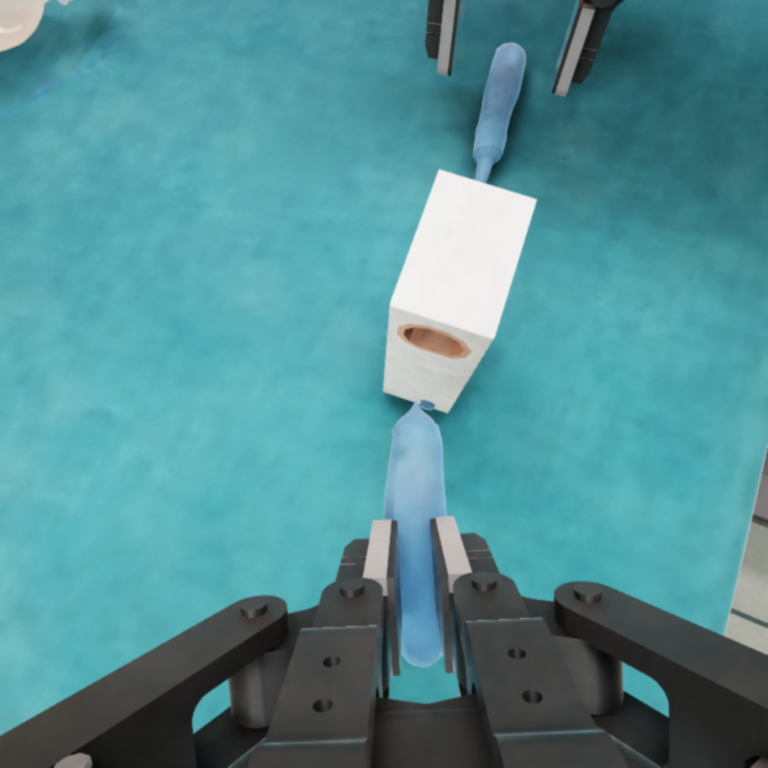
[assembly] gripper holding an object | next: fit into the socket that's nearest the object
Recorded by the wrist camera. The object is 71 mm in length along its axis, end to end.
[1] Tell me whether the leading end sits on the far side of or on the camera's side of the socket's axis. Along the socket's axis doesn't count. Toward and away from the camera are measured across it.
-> Far side
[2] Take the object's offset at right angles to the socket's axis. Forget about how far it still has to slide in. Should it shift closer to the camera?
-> Yes
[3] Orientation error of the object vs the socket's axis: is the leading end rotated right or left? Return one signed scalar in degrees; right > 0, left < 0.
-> -17
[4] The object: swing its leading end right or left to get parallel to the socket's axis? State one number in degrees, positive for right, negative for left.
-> 17
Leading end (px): (415, 399)
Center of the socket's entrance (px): (433, 342)
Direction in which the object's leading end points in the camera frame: [0.03, -0.96, 0.26]
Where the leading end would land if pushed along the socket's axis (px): (432, 350)
